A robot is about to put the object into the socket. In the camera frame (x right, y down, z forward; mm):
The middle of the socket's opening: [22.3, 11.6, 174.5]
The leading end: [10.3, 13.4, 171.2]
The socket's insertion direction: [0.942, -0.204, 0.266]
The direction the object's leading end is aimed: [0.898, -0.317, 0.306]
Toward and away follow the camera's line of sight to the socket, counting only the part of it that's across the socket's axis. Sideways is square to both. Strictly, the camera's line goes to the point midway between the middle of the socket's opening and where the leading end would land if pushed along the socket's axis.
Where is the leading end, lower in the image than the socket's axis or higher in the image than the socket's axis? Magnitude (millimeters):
0.7 mm higher

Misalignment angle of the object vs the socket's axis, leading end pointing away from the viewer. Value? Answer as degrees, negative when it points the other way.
1.8

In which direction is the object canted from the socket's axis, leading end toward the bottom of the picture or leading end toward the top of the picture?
up
